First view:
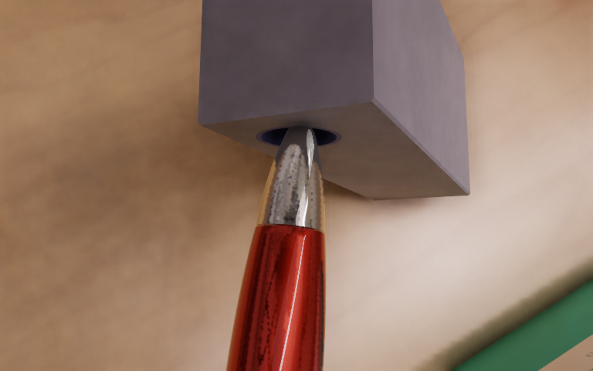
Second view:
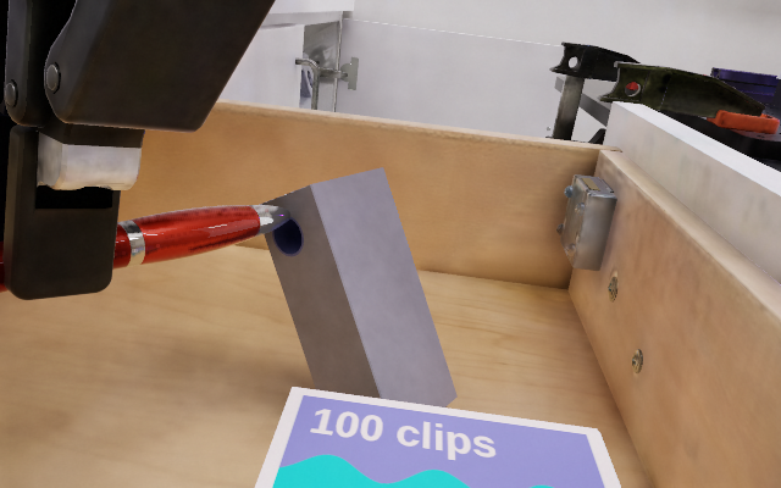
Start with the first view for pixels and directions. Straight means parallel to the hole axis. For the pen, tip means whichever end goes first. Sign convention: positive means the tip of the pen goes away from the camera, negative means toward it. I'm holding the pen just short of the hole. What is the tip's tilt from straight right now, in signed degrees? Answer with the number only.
2
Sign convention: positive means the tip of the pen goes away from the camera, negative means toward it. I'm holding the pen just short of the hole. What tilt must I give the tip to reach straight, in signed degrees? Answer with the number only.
-2
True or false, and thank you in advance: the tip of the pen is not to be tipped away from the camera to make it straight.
True
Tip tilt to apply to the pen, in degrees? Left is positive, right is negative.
+5°
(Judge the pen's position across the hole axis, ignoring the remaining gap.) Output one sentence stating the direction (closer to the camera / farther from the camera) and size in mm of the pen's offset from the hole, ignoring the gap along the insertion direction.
The pen is 7.3 mm closer to the camera.
